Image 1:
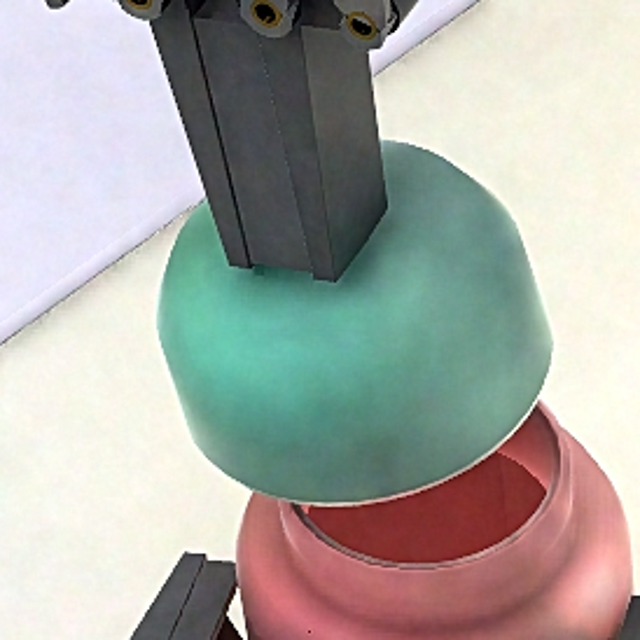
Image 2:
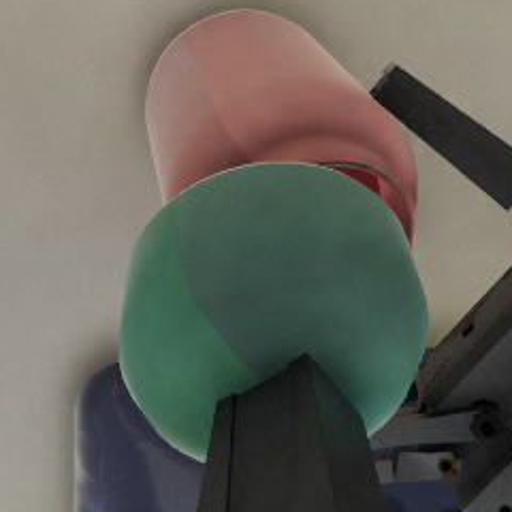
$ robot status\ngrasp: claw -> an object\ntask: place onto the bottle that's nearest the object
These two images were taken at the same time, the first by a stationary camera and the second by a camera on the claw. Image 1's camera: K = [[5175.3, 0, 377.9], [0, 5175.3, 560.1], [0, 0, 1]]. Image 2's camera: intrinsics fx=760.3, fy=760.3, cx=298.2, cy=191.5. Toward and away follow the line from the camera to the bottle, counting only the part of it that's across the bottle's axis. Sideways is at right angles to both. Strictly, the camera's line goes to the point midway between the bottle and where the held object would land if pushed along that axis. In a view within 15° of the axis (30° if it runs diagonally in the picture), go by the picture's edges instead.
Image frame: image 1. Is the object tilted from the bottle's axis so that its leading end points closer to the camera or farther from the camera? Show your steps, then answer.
Leading end at (369, 375)
20 mm back along its center line: (344, 302)
If it were straight, that would be at (360, 306)
The difference has a component of 6.6 px farther from the camera
At about 3.88 px/mm, that's 6.6 / 3.88 = 1.7 mm
Its back end leans asin(1.7 / 20) = 5° that way, so its leading end points closer to the camera
Final answer: closer
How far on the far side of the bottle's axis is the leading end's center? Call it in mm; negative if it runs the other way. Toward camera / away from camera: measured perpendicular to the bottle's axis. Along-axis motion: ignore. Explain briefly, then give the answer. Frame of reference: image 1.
Image 1: leading end at (369, 375), bottle at (422, 463)
Image 2: leading end at (268, 280), bottle at (320, 249)
Let g be the gap along the axis, d the offset away from image 1's camera, and s the offset to the right in image 1
s ≈ -8.1 mm
In image 1 it looks 17.9 mm out along the axis: 0.65 g + 0.76 d = 17.9
In image 2 it looks 0.6 mm out along the axis: 0.56 g - 0.64 d - 0.52 s = 0.6
Solving: g = 10.4 mm, d = 14.7 mm
Final answer: 14.7
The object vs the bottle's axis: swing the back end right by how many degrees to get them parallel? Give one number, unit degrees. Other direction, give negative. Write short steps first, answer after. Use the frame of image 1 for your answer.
Leading end at (369, 375)
20 mm back along its center line: (344, 302)
If it were straight, that would be at (360, 306)
The difference has a component of 15.1 px left
At about 5.26 px/mm, that's 15.1 / 5.26 = 2.9 mm
Its back end leans asin(2.9 / 20) = 8° that way, so its leading end points right
Final answer: 8
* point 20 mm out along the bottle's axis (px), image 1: (414, 394)
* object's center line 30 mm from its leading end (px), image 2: (277, 363)
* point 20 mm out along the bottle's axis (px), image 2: (342, 289)
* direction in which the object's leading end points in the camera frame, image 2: [-0.11, -0.52, 0.85]
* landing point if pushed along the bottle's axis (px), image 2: (260, 259)
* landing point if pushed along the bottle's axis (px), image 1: (373, 411)
